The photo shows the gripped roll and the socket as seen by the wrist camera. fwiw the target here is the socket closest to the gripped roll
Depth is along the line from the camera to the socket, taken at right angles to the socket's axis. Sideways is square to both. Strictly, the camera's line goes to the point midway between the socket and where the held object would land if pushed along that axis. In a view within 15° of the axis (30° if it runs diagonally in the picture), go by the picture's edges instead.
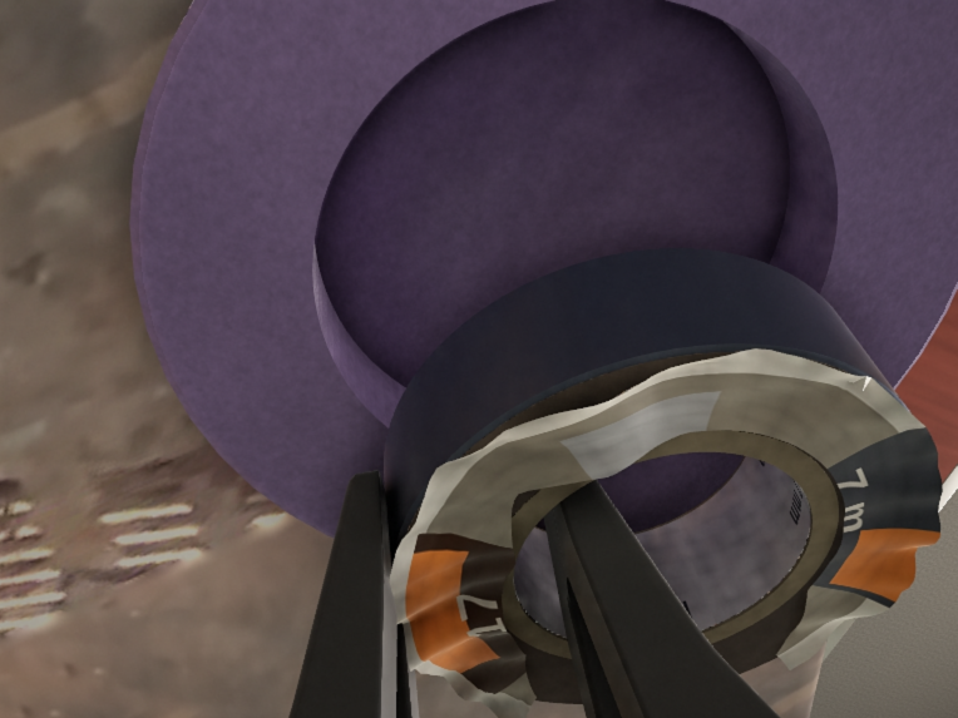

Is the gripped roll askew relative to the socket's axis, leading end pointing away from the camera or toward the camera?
toward
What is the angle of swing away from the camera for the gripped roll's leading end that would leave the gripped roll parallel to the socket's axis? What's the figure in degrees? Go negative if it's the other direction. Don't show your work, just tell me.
5
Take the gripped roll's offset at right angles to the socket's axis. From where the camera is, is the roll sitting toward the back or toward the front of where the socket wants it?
back
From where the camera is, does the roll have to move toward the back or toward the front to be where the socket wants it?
front
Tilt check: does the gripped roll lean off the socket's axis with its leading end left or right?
right
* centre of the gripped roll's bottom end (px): [623, 449]
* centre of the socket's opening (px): [581, 275]
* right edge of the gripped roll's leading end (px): [856, 356]
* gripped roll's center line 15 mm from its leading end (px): [656, 541]
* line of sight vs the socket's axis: 32°
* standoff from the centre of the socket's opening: 6 mm
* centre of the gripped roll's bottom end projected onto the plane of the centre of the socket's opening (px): [610, 421]
